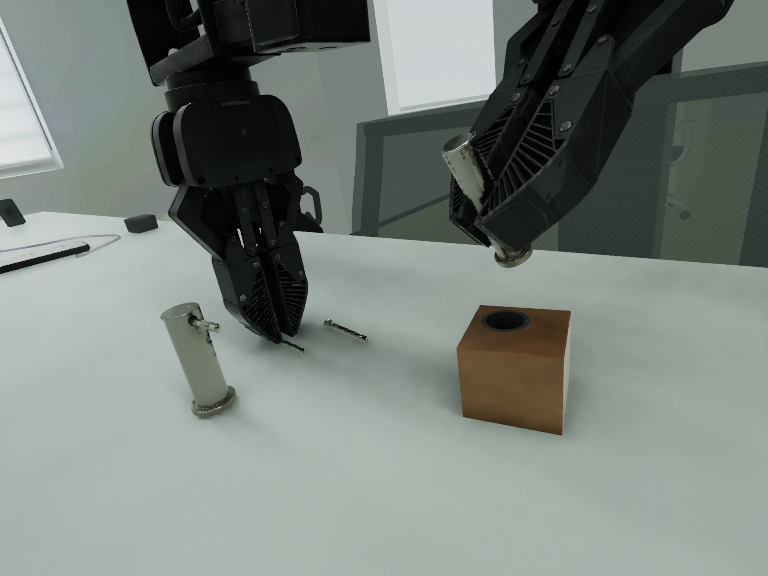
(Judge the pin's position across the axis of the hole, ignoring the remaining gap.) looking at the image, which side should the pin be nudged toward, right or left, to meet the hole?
left

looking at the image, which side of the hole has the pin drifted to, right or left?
right

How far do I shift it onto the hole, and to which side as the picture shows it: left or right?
6 mm to the left

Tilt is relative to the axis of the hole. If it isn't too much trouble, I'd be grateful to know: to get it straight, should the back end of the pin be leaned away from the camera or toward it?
Away

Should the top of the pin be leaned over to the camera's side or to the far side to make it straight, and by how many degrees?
To the far side, 19.9 degrees.

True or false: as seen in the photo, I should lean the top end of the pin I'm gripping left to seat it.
False

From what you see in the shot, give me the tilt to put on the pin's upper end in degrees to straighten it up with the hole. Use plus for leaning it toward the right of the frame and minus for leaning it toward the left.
19.9°
